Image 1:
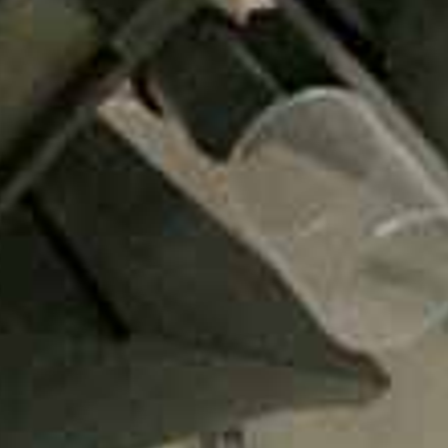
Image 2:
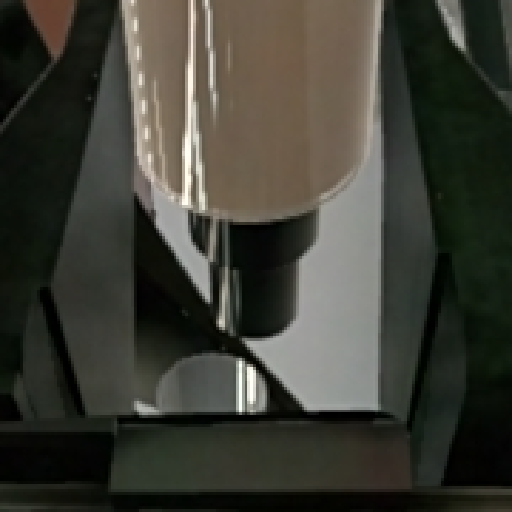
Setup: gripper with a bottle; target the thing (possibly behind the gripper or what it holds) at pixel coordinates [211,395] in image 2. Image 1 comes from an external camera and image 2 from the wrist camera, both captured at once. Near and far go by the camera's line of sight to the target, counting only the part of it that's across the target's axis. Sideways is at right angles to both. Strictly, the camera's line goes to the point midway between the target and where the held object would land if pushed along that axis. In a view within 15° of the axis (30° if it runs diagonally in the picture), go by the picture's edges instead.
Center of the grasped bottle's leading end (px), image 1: (238, 123)
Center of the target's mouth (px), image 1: (305, 164)
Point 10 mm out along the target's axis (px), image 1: (274, 126)
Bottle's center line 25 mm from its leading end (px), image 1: (182, 53)
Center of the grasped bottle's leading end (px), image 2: (254, 312)
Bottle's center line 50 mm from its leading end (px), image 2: (251, 85)
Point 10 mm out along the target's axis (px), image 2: (210, 363)
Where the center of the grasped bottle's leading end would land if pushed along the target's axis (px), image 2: (254, 398)
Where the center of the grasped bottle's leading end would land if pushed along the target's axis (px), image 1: (310, 214)

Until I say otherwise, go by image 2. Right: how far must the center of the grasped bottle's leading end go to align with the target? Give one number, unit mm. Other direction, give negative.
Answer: -9

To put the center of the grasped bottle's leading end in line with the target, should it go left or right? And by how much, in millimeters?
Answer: Left, 9 mm

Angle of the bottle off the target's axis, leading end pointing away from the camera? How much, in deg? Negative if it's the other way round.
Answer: -1.1
